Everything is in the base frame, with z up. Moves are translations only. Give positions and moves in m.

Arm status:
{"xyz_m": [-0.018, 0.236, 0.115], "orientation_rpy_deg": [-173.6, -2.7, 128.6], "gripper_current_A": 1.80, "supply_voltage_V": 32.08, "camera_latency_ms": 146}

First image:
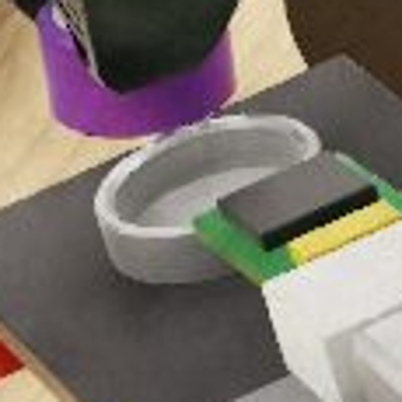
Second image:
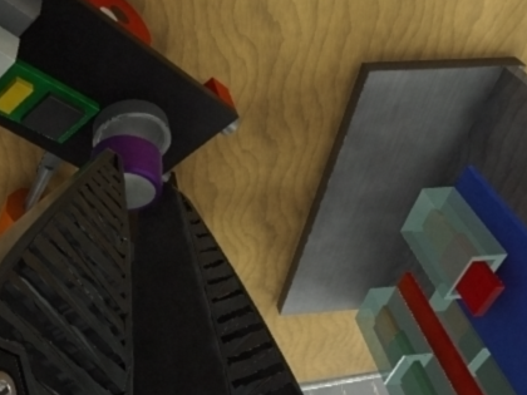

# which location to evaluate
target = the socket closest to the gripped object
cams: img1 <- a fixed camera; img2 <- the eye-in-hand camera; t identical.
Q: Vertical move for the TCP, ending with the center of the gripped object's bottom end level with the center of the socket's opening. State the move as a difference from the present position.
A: [0.000, 0.000, -0.015]

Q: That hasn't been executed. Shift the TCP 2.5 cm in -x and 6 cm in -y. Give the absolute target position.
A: [-0.043, 0.176, 0.115]
